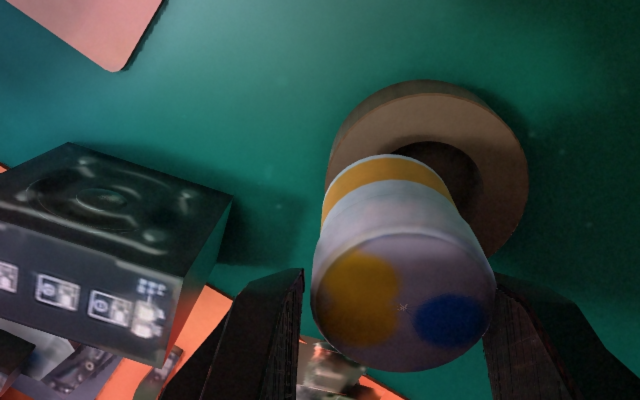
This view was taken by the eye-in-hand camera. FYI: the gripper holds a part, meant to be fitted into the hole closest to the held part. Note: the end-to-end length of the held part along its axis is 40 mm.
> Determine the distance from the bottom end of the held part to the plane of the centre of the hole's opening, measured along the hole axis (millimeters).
21.8 mm

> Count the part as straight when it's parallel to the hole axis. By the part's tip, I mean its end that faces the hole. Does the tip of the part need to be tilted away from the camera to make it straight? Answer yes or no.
yes

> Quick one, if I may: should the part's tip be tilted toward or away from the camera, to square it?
Away

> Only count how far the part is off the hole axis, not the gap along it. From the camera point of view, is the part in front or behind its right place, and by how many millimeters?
In front, 7.2 mm

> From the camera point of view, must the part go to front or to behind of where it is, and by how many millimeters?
To behind, 7.2 mm

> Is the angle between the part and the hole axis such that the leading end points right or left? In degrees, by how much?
left, 1 deg

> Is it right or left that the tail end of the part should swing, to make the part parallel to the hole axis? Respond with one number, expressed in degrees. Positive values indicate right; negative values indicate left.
-1

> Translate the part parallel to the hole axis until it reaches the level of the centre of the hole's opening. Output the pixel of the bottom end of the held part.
(383,178)

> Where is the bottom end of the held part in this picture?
(385,210)

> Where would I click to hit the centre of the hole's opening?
(425,194)

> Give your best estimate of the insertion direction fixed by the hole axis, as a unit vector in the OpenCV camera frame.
[0.08, -0.40, 0.91]

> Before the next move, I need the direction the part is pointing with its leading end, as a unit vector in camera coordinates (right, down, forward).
[0.06, -0.43, 0.90]
